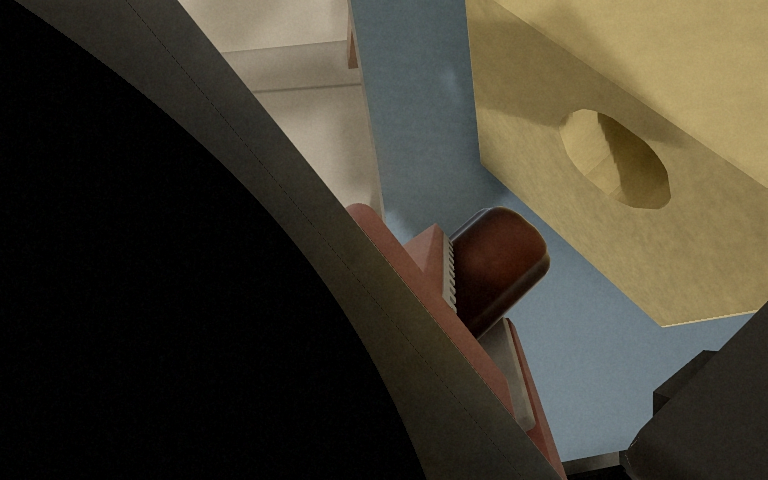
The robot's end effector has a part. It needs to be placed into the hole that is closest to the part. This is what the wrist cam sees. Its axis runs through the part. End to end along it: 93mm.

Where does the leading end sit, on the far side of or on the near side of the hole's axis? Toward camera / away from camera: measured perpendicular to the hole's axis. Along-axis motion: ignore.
Far side
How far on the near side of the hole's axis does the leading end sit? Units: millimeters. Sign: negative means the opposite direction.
-19.9
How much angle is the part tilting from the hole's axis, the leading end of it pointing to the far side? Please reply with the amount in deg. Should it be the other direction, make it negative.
11.4
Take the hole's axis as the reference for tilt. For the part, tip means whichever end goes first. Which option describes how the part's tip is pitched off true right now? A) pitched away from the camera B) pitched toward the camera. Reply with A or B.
A
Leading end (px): (522, 233)
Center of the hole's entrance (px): (610, 161)
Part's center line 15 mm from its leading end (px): (485, 266)
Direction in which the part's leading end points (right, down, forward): [0.76, -0.63, 0.17]
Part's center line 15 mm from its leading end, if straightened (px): (483, 267)
